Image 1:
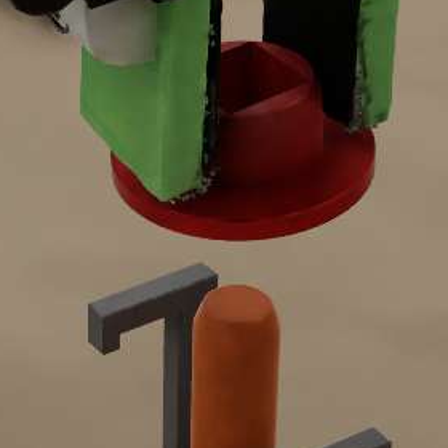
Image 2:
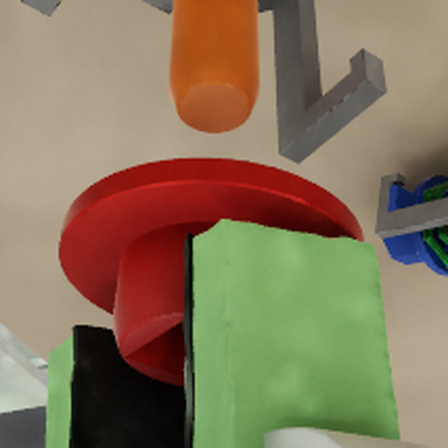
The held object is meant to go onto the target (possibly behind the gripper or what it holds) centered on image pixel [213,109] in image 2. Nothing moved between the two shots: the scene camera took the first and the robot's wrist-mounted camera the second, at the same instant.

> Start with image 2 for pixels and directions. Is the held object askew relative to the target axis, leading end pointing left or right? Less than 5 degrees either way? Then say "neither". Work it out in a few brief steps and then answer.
Leading end at (213, 246)
10 mm back along its center line: (209, 312)
If it were straight, that would be at (212, 310)
The difference has a component of 3.3 px left
At about 7.86 px/mm, that's 3.3 / 7.86 = 0.4 mm
Its tail end leans asin(0.4 / 10) = 2° that way, so its leading end points right
=> neither
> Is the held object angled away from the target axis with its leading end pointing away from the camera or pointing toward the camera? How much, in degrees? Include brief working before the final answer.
If it were straight, the held object would be seen about 55° from end-on
It's seen about 58° from end-on
Its tail end leans 58 - 55 = 3° away from the camera, so its leading end points toward the camera
=> Toward, 3 degrees
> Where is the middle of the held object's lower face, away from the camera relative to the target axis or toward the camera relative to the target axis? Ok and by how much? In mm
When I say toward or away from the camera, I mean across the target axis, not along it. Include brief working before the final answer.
Image 2: leading end at (213, 246), target at (213, 109)
Image 1: leading end at (243, 167), target at (237, 302)
Let g be the gap along the axis, d the offset away from image 2's camera, and s the offset to the right in image 2
s ≈ 0.3 mm
In image 2 it looks 18.3 mm out along the axis: 0.72 g + 0.69 d = 18.3
In image 1 it looks 20.5 mm out along the axis: 0.82 g - 0.54 d - 0.18 s = 20.5
Solving: g = 25.2 mm, d = 0.2 mm
=> Away, 0.2 mm
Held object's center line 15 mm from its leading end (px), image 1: (240, 82)
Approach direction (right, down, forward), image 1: [-0.03, 0.81, 0.59]
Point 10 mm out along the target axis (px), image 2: (212, 159)
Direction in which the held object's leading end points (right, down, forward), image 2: [0.04, -0.83, 0.55]
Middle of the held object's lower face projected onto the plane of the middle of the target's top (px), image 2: (215, 110)
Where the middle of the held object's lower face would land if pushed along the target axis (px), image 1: (239, 303)
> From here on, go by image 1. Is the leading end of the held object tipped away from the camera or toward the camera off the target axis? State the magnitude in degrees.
Away, 2 degrees
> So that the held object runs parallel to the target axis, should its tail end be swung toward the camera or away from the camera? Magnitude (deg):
Away, 2 degrees
